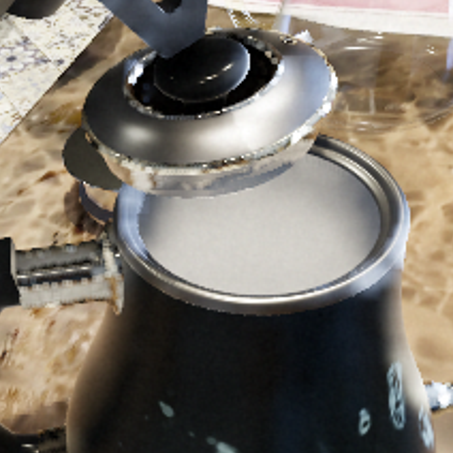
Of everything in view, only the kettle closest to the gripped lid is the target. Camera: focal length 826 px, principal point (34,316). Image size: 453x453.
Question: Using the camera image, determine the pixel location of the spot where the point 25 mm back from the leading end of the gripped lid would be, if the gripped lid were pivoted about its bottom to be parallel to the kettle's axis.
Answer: (208,62)
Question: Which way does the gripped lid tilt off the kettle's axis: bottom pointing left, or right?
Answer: Right
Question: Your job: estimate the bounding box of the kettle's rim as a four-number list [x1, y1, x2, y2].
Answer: [124, 128, 397, 295]
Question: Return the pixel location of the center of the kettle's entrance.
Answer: (255,203)
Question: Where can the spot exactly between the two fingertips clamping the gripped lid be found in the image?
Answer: (183,45)
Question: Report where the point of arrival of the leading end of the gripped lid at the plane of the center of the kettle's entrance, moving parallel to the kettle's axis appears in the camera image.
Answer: (207,164)
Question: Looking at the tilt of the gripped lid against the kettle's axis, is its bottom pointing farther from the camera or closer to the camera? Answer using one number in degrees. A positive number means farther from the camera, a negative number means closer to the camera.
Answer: 1
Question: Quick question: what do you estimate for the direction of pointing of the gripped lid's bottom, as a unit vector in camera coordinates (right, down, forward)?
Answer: [0.24, 0.68, 0.69]
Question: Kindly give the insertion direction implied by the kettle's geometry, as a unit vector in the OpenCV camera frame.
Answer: [0.14, 0.70, 0.70]
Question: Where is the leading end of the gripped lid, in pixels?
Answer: (207,132)
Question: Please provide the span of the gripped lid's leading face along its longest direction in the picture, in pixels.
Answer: 218 px
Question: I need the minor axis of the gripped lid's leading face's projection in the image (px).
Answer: 122 px
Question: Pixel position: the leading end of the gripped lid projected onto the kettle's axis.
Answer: (257,170)
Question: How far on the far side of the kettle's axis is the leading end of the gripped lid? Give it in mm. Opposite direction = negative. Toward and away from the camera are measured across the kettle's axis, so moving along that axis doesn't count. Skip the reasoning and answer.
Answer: 21.2
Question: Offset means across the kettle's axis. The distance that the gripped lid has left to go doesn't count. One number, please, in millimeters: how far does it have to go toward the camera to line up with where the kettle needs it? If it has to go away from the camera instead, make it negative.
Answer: +21.2 mm
